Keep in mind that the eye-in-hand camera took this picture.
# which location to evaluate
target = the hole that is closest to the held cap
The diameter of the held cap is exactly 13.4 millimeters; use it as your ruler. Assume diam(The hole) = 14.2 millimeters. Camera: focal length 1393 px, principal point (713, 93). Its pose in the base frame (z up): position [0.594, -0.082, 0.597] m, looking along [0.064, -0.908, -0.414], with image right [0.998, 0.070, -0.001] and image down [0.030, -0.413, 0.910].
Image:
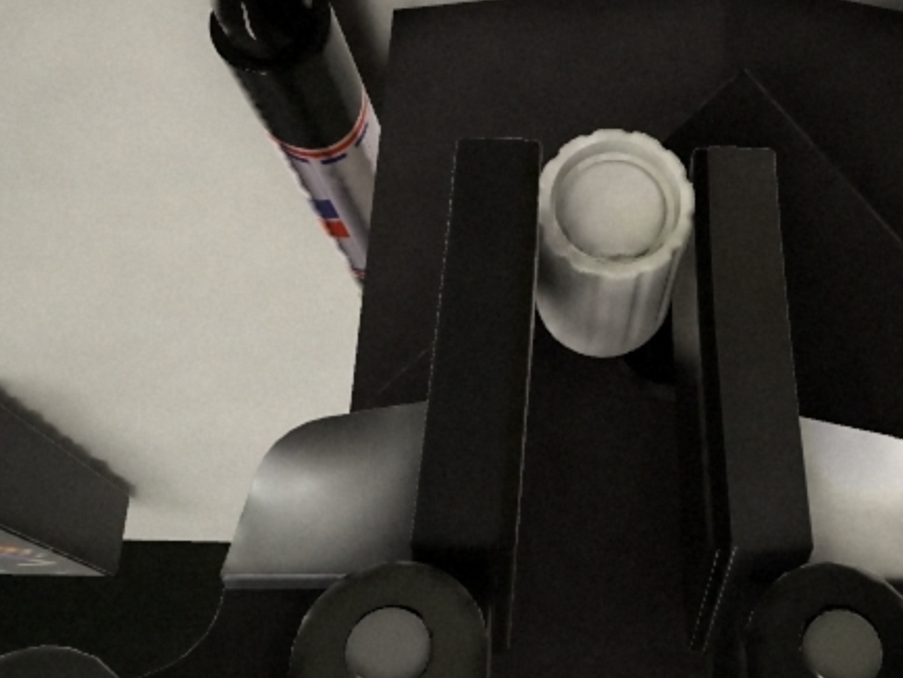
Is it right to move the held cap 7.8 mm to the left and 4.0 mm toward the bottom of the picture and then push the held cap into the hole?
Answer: Not yet. That move goes the wrong way. Swing the held cap's back end 3° to the left and 16° toward the bottom of the picture, pivoting on its leading end. Move the held cap 7.8 mm to the right and 4.0 mm toward the bottom of the picture. Then guide it straight in.
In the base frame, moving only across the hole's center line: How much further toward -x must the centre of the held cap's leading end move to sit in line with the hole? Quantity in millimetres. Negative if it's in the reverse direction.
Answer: -7.9
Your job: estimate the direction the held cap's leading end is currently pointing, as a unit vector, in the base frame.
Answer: [-0.04, -1.00, -0.02]
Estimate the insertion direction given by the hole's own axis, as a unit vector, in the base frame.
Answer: [0.00, -0.95, -0.30]
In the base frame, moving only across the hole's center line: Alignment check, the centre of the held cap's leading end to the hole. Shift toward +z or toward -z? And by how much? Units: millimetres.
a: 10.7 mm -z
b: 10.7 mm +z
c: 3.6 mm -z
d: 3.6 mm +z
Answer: d
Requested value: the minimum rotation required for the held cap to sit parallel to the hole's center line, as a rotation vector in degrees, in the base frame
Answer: [16, -1, 2]
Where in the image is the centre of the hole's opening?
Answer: (680, 329)
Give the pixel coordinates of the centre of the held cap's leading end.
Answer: (603, 290)
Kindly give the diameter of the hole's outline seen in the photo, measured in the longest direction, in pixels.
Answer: 142 px
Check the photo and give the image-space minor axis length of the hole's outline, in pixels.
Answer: 139 px
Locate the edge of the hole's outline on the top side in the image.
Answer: (681, 259)
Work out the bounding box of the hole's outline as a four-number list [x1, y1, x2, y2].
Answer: [610, 259, 750, 400]
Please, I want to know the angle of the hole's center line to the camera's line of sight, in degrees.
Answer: 4°
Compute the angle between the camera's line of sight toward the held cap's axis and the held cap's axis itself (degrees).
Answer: 15°
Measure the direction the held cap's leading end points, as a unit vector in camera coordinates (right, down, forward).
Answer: [-0.11, 0.39, 0.91]
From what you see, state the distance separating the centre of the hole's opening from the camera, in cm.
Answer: 14.3 cm
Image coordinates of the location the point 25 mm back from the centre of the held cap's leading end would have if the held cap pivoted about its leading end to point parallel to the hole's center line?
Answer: (599, 297)
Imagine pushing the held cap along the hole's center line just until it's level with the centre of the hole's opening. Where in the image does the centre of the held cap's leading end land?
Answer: (603, 290)
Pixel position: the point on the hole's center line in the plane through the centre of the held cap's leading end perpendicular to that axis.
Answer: (682, 331)
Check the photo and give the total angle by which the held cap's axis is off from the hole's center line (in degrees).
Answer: 17°
